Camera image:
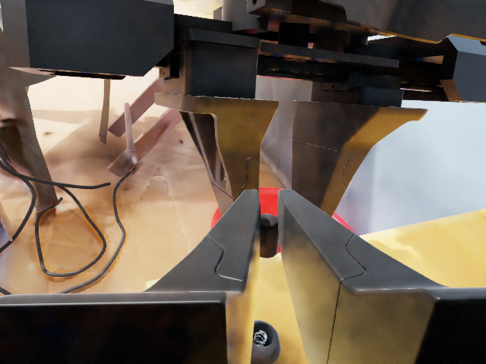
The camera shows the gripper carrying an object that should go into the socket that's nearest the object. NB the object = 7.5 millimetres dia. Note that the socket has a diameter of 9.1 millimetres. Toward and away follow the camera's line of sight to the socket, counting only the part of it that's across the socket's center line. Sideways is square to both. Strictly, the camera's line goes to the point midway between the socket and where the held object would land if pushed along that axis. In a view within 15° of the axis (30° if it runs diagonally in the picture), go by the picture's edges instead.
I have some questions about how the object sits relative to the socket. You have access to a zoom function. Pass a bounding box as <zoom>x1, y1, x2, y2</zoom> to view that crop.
<zoom>140, 174, 330, 364</zoom>
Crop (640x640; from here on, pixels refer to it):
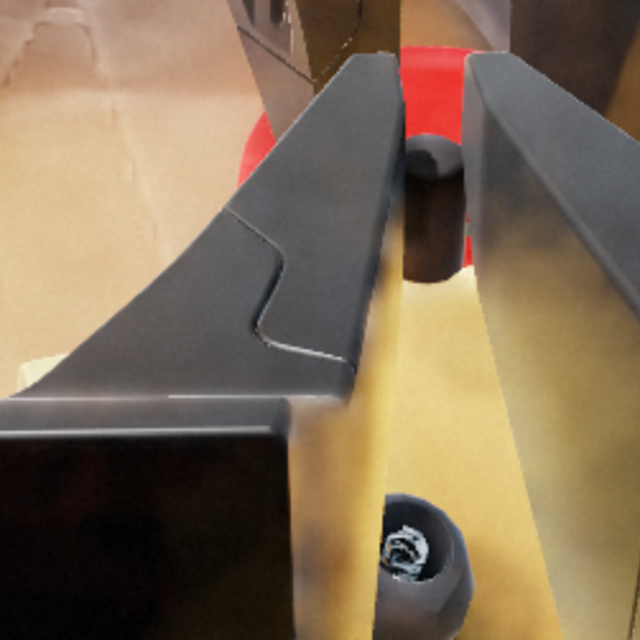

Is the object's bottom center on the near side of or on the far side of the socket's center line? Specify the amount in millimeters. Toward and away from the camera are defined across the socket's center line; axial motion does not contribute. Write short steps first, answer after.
Bottom at (425, 261), socket at (410, 541)
Gap along the axis ≈ 35.7 mm
Pushed straight in, it lands at (351, 470)
Its miss has a component of 39.3 px to the far side
Scale that way ≈ 7.72 px/mm
Offset = 39.3 / 7.72 = 5.1 mm
=> 5.1 mm to the far side

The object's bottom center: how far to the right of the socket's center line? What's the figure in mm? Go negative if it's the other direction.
-9.1

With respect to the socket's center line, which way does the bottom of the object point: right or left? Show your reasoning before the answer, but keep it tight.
Bottom at (425, 261)
10 mm back along its center line: (428, 177)
If it were straight, that would be at (450, 188)
The difference has a component of 25.4 px left
At about 10.69 px/mm, that's 25.4 / 10.69 = 2.4 mm
Its upper end leans asin(2.4 / 10) = 14° that way, so its bottom points right
=> right
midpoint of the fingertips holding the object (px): (421, 106)
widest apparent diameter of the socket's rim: 85 px
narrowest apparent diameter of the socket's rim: 72 px
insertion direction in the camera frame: [-0.20, 0.79, 0.58]
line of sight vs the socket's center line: 34°
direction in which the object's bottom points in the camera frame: [0.00, 0.88, 0.47]
